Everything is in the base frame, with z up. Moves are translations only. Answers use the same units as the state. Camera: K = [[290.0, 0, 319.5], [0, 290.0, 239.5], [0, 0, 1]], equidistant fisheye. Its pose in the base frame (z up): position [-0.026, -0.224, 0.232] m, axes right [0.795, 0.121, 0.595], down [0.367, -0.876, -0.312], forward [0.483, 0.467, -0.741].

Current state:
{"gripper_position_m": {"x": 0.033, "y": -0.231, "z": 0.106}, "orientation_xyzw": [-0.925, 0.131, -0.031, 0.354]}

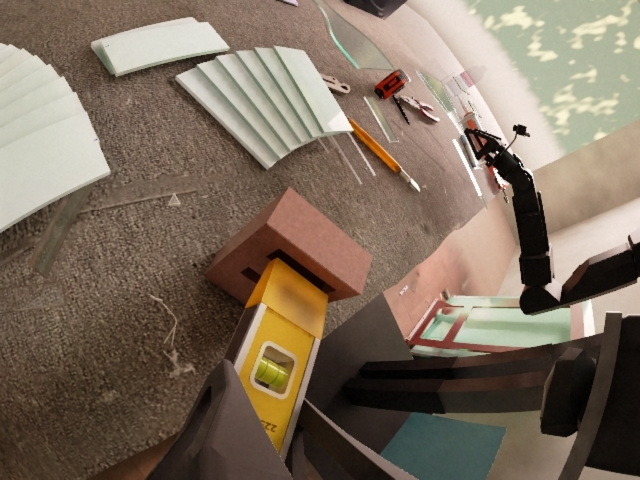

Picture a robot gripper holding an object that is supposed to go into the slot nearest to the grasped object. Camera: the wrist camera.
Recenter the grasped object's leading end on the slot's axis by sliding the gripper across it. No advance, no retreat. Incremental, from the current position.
{"x": -0.001, "y": 0.000, "z": 0.001}
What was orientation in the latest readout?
[-0.925, 0.131, -0.031, 0.354]
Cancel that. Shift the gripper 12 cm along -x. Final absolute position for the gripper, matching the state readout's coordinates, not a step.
{"x": -0.087, "y": -0.231, "z": 0.106}
